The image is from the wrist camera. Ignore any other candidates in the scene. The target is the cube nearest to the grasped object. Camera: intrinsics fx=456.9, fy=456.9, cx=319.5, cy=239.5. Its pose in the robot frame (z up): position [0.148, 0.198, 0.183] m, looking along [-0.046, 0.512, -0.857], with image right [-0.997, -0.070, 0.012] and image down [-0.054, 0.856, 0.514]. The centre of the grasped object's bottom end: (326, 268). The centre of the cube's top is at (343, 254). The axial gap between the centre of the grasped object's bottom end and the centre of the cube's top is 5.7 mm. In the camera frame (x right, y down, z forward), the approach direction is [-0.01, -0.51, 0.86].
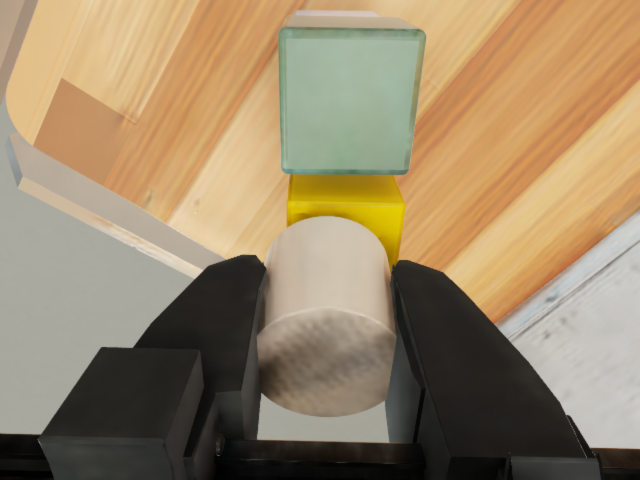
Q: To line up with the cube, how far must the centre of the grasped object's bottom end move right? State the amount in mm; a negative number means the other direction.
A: 4.2
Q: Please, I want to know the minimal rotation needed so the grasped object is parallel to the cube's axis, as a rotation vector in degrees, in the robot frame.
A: [2, -1, 0]
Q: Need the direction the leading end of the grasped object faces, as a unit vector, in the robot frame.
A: [-0.02, -0.04, -1.00]
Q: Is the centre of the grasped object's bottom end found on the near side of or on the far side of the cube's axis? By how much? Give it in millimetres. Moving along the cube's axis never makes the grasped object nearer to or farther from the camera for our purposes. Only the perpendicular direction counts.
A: 0.4 mm to the near side
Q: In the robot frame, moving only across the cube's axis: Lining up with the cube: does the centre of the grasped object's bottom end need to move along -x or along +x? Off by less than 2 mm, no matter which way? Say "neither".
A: -x
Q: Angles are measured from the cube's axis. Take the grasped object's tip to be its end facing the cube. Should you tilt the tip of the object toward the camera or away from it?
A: away
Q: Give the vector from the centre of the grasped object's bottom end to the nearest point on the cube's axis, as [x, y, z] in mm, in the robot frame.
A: [-4.2, -0.2, 0.0]
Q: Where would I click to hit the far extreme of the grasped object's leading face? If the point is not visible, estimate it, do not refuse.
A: (330, 313)
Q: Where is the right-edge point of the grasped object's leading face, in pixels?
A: (388, 264)
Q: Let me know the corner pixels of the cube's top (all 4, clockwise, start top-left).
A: (285, 201), (408, 204), (393, 301), (285, 299)
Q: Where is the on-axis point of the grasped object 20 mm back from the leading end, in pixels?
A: (326, 329)
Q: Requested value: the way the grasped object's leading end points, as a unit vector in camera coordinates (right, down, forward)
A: [0.01, -0.55, 0.84]
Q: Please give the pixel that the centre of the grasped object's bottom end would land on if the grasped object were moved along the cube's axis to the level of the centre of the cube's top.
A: (325, 254)
